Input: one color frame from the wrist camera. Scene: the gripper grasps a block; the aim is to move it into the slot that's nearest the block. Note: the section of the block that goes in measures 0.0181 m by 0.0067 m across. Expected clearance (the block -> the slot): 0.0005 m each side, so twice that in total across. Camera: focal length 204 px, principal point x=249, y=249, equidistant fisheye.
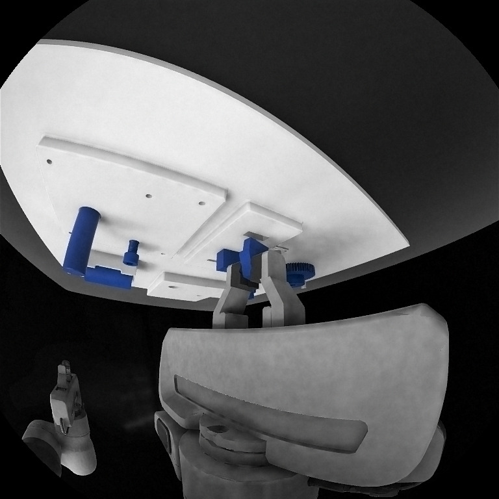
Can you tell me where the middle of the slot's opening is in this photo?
x=256, y=236

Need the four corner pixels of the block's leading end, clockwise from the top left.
x=244, y=240, x=250, y=236, x=268, y=247, x=262, y=250

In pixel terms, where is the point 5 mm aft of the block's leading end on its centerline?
x=256, y=250

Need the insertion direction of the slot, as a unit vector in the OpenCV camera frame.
[-0.03, -0.92, 0.38]

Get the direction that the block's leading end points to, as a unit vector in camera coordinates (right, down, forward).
[0.10, -0.86, 0.49]

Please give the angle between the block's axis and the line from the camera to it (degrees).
59

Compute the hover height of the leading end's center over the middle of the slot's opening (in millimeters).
8

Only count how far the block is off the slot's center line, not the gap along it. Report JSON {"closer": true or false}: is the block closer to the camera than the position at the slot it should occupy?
{"closer": true}

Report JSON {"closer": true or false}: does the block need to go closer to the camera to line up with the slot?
{"closer": false}

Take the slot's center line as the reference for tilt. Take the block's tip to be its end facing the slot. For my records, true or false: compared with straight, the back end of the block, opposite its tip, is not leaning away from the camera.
True

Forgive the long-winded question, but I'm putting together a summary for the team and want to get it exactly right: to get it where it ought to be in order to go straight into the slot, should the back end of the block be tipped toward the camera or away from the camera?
Away

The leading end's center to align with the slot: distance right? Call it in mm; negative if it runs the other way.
0

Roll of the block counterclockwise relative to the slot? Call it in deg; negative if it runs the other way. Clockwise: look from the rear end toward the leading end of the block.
-7

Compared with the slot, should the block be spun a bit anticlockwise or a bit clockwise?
anticlockwise
